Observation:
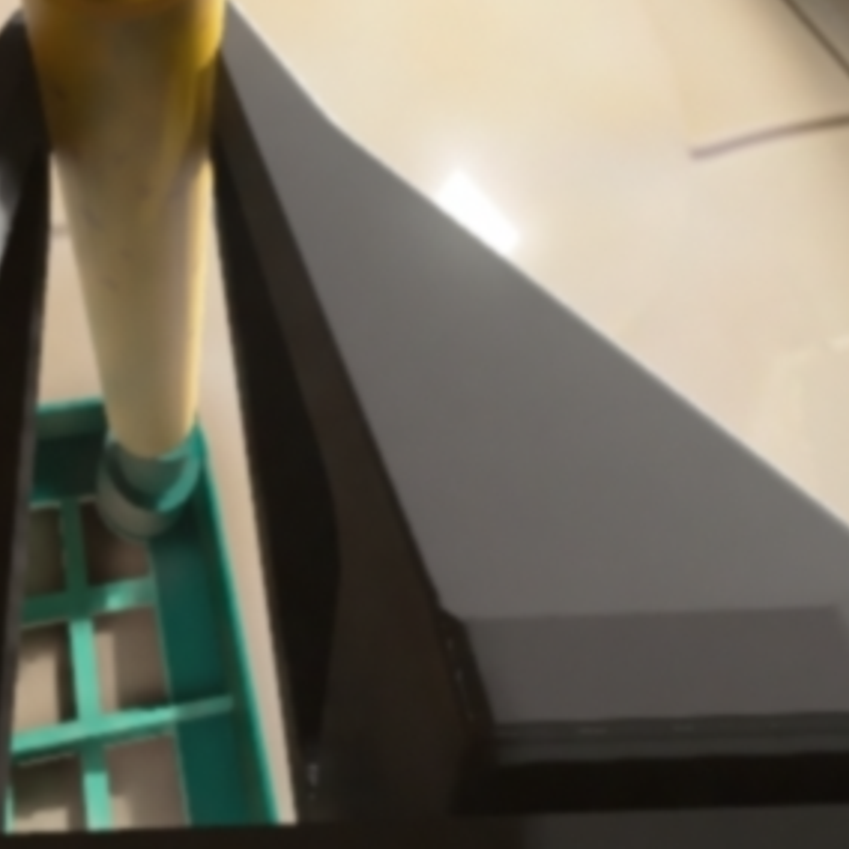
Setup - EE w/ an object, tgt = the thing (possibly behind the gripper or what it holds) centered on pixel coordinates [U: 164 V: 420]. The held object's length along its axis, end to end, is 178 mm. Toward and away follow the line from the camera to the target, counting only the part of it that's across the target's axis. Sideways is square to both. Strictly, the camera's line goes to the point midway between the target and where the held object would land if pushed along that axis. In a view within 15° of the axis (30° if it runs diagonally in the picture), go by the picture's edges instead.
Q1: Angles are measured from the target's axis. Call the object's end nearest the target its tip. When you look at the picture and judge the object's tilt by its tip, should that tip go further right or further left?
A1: The tip should go further left.
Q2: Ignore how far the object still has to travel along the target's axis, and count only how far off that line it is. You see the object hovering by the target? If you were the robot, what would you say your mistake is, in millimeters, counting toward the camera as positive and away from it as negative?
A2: +1.9 mm
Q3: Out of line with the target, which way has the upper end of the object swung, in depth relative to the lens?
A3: Toward the lens
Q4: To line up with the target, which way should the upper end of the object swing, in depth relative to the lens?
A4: Away from the lens
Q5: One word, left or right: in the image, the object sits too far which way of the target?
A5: left
